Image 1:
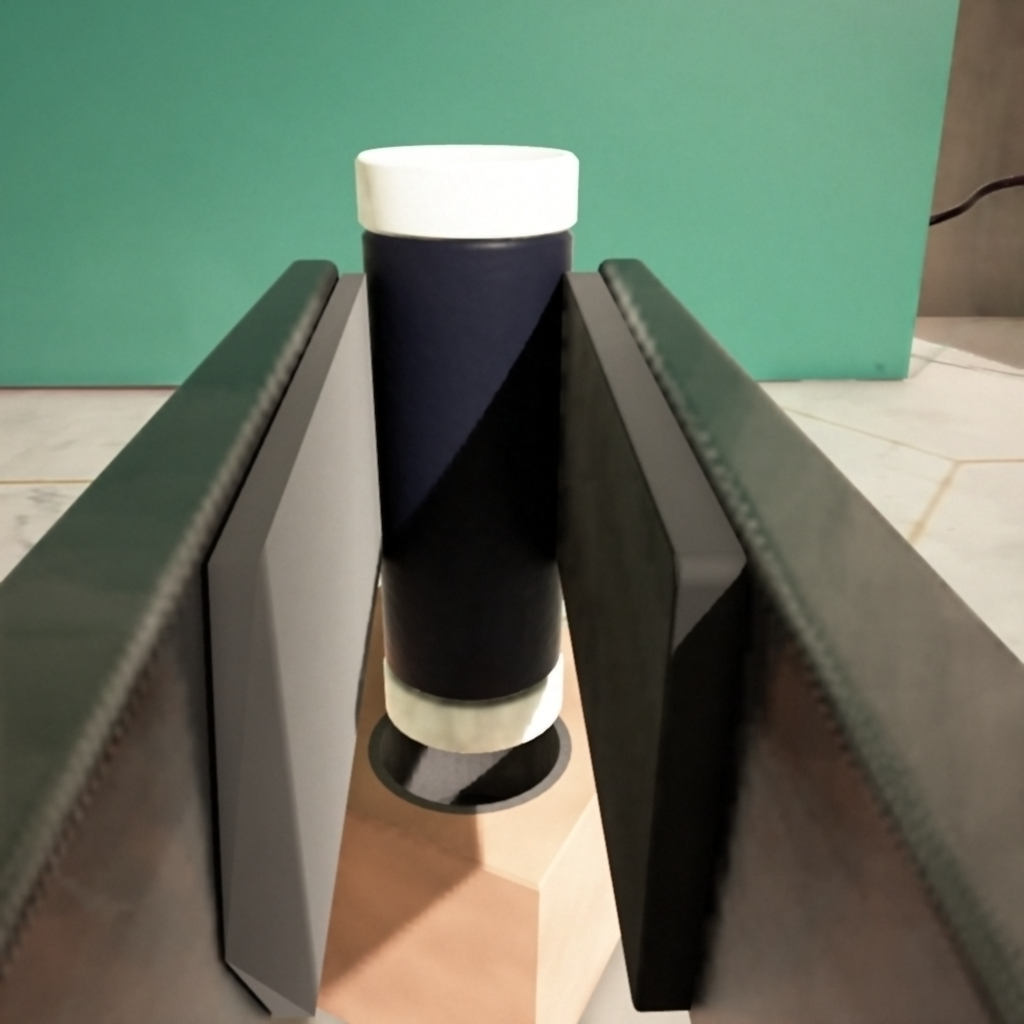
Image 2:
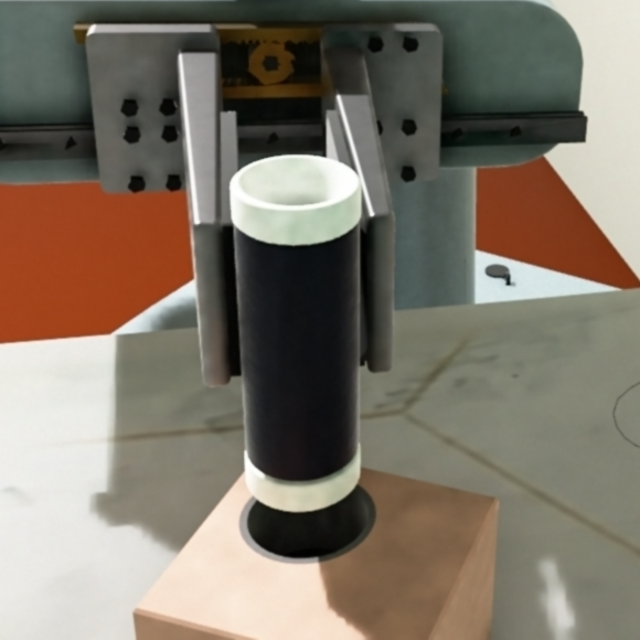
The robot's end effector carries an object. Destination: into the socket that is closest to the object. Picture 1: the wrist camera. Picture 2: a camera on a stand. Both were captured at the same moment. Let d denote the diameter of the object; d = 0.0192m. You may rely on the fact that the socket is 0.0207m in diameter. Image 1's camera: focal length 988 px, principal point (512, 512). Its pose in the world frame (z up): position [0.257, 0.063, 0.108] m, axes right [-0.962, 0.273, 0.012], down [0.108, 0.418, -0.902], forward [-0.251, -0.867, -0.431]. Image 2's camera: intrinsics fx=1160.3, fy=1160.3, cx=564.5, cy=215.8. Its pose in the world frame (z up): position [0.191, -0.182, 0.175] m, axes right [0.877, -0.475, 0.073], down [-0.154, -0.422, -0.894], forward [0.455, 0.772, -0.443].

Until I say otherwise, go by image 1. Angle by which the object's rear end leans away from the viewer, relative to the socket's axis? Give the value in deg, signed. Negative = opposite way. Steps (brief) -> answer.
If it were straight, the object would be seen about 54° from end-on
It's seen about 55° from end-on
Its rear end leans 55 - 54 = 1° away from the viewer, so its bottom points toward the viewer
Final answer: 1

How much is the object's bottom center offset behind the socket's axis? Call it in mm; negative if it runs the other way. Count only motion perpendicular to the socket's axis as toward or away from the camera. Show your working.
Image 1: bottom at (474, 700), socket at (470, 742)
Image 2: bottom at (303, 475), socket at (308, 516)
Let g be the gap along the axis, d the offset away from image 1's camera, and s the offset to the right in image 1
s ≈ 0.4 mm
In image 1 it looks 4.5 mm out along the axis: 0.78 g + 0.63 d = 4.5
In image 2 it looks 7.0 mm out along the axis: 0.76 g - 0.65 d - 0.03 s = 7.0
Solving: g = 7.4 mm, d = -2.1 mm
Final answer: -2.1

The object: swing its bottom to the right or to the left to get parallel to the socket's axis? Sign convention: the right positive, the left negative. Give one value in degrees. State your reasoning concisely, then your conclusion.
Bottom at (474, 700)
50 mm back along its center line: (468, 235)
If it were straight, that would be at (471, 237)
The difference has a component of 3.1 px to the left
At about 11.24 px/mm, that's 3.1 / 11.24 = 0.3 mm
Its rear end leans asin(0.3 / 50) = 0° that way
Final answer: 0

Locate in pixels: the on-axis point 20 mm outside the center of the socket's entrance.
(469, 592)

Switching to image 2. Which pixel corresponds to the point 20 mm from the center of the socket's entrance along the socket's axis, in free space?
(305, 423)

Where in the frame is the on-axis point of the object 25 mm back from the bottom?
(300, 356)

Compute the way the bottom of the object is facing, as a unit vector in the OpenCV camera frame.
[-0.08, 0.88, 0.46]

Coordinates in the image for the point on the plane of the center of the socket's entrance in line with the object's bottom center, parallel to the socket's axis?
(304, 508)

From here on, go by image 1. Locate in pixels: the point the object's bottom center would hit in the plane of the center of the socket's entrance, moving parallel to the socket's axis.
(474, 754)

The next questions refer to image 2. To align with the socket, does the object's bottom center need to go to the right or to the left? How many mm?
0.5 mm right
